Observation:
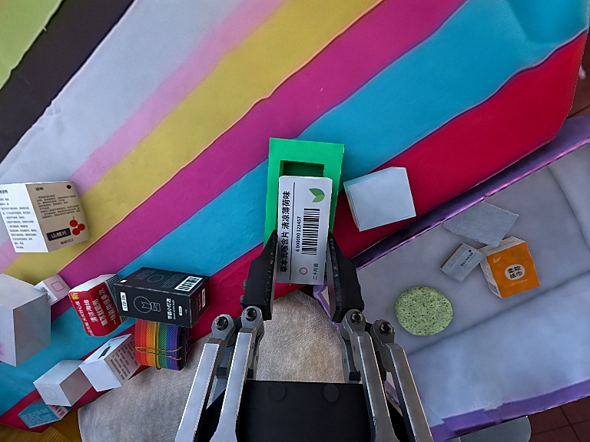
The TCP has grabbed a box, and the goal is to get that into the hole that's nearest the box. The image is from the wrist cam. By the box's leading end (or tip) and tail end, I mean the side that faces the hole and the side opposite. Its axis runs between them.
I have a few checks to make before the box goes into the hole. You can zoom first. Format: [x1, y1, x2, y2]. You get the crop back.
[190, 110, 410, 330]
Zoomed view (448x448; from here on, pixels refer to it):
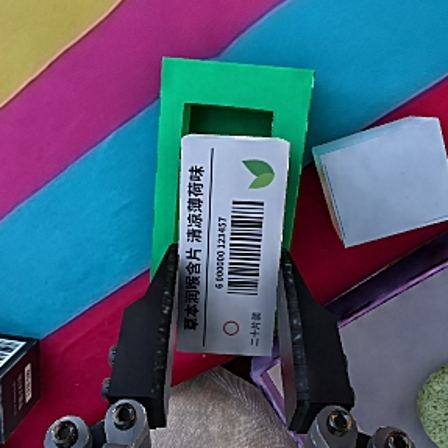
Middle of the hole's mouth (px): (219, 203)
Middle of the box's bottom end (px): (229, 233)
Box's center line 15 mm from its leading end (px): (229, 244)
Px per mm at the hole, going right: 2.5
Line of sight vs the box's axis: 15°
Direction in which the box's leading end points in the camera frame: [0.03, -0.24, 0.97]

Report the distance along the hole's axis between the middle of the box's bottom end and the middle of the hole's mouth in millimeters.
Can't tell exactly when looking along the axis: about 1 to 20 mm. A look from the side would help.
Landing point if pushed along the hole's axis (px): (231, 227)
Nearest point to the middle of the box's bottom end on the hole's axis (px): (216, 207)
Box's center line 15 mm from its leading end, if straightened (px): (225, 244)

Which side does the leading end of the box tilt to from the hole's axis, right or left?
Left

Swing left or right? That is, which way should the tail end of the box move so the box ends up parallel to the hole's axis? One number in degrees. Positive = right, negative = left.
-5

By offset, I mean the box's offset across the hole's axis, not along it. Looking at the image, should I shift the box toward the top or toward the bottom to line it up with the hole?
Shift it toward the top of the image.

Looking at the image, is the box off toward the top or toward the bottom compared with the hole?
It's off toward the bottom of the image.

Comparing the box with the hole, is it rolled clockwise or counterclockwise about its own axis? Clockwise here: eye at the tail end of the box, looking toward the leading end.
Counterclockwise

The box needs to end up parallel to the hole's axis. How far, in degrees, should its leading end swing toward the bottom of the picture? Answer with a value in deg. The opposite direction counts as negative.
-1

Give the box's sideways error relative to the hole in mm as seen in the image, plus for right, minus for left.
+4.8 mm

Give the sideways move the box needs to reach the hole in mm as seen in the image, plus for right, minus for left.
-4.8 mm
